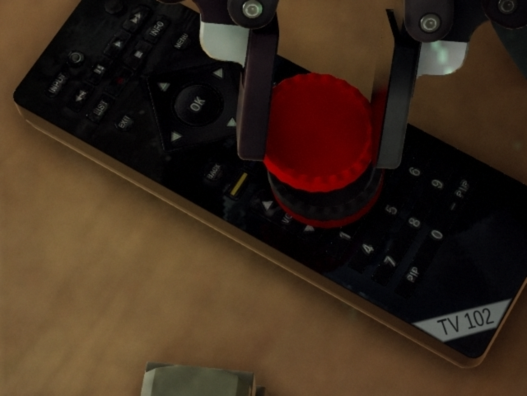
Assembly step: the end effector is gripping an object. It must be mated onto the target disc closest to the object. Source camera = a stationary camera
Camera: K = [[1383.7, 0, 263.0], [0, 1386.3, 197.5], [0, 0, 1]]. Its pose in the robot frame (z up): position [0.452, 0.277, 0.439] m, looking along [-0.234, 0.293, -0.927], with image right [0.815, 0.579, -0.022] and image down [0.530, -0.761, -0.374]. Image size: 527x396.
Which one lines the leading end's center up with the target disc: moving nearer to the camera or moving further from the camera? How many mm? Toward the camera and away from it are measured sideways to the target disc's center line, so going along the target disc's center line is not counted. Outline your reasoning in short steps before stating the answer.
Leading end at (314, 137), target disc at (325, 159)
Gap along the axis ≈ 17.5 mm
Pushed straight on, it lands at (313, 162)
Its miss has a component of 3.6 px nearer to the camera
Scale that way ≈ 3.25 px/mm
Offset = 3.6 / 3.25 = 1.1 mm
Answer: further, 1.1 mm

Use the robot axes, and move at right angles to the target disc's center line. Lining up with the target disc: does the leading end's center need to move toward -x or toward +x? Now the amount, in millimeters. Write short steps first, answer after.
Move to the right ≈ 3.1 mm, along [0.84, 0.54, 0.00]
Move further from the camera ≈ 1.1 mm, along [-0.54, 0.84, 0.00]
x: 3.1 × 0.84 + 1.1 × -0.54 = 2.0 mm
Answer: +x, 2.0 mm

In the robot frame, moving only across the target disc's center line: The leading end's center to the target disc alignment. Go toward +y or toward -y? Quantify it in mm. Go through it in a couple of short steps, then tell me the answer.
Move to the right ≈ 3.1 mm, along [0.84, 0.54, 0.00]
Move further from the camera ≈ 1.1 mm, along [-0.54, 0.84, 0.00]
y: 3.1 × 0.54 + 1.1 × 0.84 = 2.6 mm
Answer: +y, 2.6 mm

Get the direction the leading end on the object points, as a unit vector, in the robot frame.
[-0.10, -0.08, -0.99]

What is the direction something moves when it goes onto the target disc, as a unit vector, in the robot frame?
[0.00, 0.00, -1.00]

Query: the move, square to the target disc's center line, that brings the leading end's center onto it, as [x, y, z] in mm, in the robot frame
[2.0, 2.6, 0.0]

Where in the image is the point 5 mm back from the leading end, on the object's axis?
(317, 129)

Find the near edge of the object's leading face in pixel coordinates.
(312, 193)

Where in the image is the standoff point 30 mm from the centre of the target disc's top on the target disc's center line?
(327, 113)

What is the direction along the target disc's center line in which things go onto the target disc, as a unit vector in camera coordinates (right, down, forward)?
[0.02, 0.37, 0.93]

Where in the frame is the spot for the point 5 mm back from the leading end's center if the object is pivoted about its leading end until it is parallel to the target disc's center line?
(314, 129)
